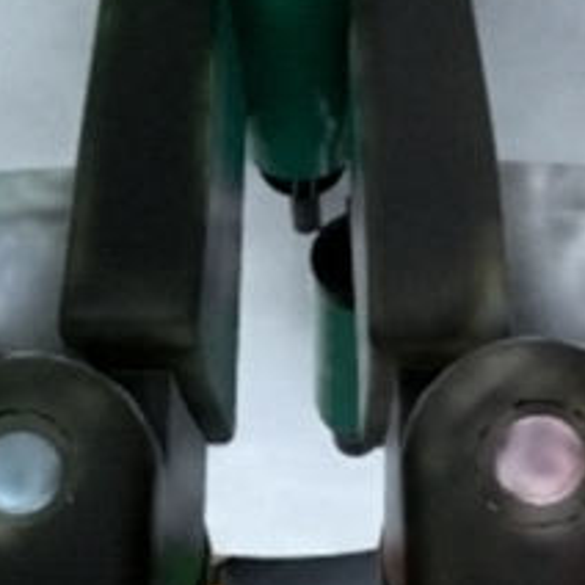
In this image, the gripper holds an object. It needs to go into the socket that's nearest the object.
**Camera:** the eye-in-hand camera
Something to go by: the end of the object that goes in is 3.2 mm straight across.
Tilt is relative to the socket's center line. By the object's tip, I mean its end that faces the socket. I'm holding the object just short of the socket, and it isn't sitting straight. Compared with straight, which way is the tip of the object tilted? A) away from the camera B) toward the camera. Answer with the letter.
A

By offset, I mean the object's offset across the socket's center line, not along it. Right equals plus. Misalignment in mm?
-6 mm

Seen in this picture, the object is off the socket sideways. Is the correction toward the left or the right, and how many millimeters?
Toward the right, 6 mm

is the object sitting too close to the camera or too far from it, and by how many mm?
too far from the camera, 3 mm

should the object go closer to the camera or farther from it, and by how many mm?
closer to the camera, 3 mm

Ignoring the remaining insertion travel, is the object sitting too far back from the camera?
Yes.
